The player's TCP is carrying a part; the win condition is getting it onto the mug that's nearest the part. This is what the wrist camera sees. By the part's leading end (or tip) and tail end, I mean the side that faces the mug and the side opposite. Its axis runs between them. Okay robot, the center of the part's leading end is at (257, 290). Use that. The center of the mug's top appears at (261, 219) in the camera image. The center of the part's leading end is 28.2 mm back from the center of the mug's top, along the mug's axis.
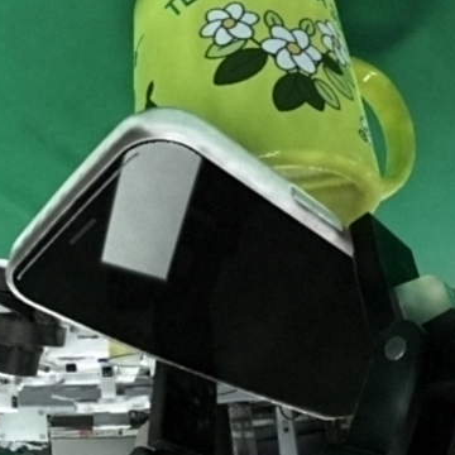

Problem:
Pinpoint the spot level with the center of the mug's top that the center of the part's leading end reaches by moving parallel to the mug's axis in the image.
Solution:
(246, 203)

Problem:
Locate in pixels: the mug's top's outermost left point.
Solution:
(141, 234)

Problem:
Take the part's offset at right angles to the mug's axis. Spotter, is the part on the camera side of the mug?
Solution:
Yes

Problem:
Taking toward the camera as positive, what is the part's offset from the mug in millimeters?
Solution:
14.3 mm

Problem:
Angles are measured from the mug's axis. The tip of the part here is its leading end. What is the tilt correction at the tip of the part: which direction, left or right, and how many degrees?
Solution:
Left, 2°

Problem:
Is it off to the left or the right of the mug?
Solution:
left

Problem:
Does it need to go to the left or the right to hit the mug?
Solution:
right

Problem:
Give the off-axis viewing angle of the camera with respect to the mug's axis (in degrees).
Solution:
67 degrees

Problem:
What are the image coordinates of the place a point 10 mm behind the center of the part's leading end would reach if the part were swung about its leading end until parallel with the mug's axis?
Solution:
(261, 323)

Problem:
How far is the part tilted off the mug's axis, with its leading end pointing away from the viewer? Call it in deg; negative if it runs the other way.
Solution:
20

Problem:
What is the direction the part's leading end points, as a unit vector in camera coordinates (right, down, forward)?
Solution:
[-0.08, -0.68, 0.72]
